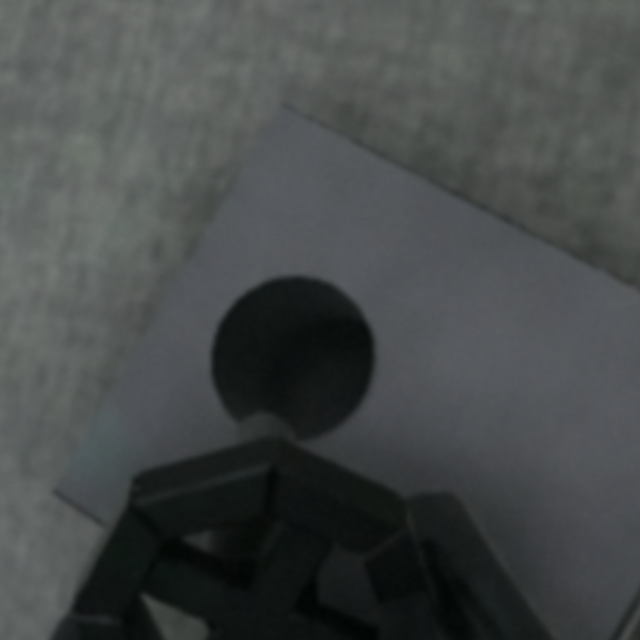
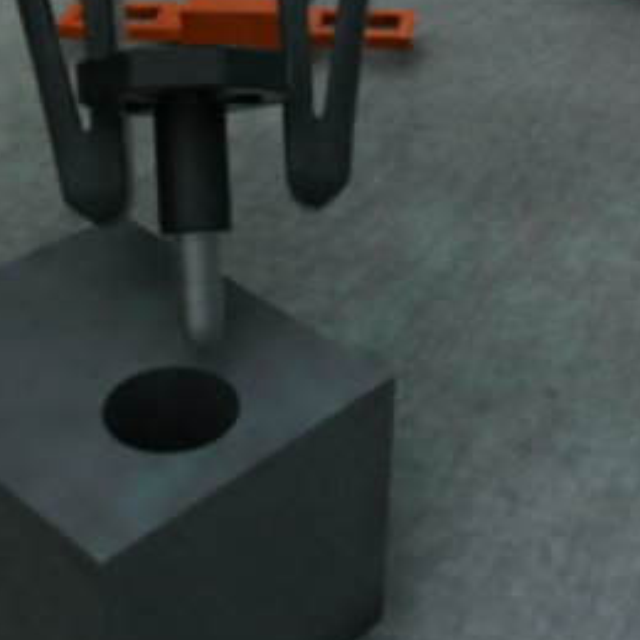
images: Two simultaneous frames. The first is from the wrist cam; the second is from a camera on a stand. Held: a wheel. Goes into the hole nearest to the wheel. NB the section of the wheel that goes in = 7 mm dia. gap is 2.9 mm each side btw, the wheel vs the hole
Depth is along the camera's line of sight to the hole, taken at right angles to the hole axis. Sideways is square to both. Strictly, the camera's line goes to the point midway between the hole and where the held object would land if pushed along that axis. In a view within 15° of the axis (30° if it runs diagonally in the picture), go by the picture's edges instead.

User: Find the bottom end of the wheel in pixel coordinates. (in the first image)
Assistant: [264, 427]

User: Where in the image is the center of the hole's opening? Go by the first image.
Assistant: [291, 358]

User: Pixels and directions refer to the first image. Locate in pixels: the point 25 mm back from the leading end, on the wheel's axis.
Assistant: [258, 607]

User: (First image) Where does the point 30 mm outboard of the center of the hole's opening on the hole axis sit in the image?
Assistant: [163, 270]

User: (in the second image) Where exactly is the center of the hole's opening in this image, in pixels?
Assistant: [171, 408]

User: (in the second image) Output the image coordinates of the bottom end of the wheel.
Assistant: [202, 347]

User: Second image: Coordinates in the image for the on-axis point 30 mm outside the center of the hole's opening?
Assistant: [160, 128]

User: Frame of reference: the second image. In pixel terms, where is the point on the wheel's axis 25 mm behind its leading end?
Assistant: [188, 90]

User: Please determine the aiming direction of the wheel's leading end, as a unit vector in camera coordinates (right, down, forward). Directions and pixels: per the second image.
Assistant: [0.07, 0.99, -0.08]

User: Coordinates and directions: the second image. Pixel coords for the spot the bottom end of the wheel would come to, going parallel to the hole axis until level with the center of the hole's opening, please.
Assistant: [202, 374]

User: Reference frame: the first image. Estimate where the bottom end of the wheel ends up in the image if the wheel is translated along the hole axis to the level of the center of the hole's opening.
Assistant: [275, 432]

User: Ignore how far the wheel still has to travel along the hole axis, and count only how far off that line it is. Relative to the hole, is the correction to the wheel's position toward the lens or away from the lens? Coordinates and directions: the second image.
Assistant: Toward the lens

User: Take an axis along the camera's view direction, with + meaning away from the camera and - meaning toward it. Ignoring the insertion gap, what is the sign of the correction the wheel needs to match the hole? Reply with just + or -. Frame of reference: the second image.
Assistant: -

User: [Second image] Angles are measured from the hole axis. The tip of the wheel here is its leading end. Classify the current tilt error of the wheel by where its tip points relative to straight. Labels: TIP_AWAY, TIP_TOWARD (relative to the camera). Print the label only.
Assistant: TIP_TOWARD

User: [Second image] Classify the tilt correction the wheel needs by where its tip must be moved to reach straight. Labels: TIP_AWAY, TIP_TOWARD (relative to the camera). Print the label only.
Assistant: TIP_AWAY

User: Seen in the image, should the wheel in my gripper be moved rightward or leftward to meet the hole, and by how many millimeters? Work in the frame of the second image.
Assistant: Leftward, 3 mm

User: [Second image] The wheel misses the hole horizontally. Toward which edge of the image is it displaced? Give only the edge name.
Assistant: right

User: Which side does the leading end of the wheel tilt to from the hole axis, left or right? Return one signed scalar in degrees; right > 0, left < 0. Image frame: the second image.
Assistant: 1

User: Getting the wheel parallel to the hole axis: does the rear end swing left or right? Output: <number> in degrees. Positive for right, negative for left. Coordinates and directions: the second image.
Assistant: 1
